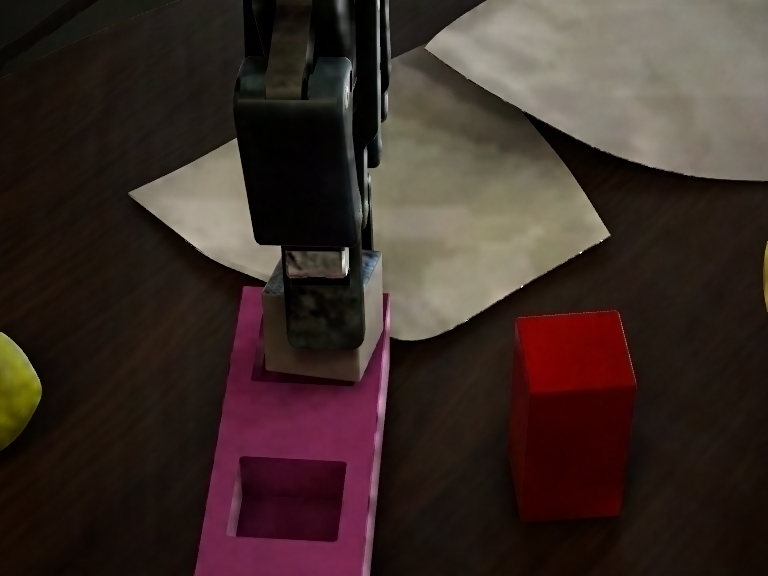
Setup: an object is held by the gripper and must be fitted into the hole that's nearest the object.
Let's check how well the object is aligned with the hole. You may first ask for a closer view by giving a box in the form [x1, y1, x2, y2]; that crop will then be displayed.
[210, 250, 450, 490]
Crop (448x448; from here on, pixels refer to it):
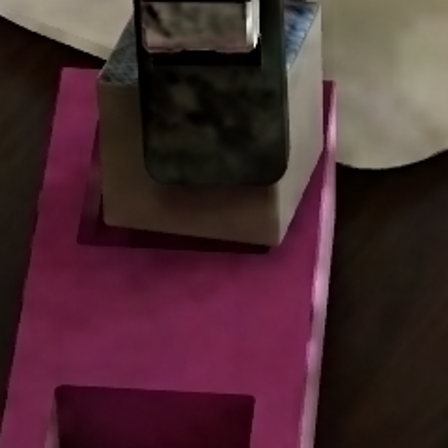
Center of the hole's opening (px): x=182, y=183
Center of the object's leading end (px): x=215, y=187
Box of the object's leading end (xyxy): [103, 128, 324, 250]
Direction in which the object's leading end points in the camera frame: [0.03, 0.82, 0.57]
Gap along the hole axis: 3.1 mm
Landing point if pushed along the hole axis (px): x=215, y=201
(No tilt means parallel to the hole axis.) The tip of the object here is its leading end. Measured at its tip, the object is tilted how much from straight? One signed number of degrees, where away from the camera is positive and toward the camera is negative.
-10°
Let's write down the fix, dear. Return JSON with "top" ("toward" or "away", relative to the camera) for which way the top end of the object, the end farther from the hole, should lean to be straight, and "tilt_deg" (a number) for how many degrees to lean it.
{"top": "toward", "tilt_deg": 10}
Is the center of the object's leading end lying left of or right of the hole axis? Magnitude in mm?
5.2 mm right
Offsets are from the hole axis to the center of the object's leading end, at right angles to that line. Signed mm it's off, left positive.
-5.2 mm
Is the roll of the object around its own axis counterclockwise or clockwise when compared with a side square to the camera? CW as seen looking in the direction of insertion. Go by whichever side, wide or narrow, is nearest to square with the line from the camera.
Clockwise
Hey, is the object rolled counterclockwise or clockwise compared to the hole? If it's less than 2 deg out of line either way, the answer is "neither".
Clockwise
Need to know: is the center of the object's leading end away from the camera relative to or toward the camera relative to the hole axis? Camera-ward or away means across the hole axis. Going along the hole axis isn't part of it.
Toward
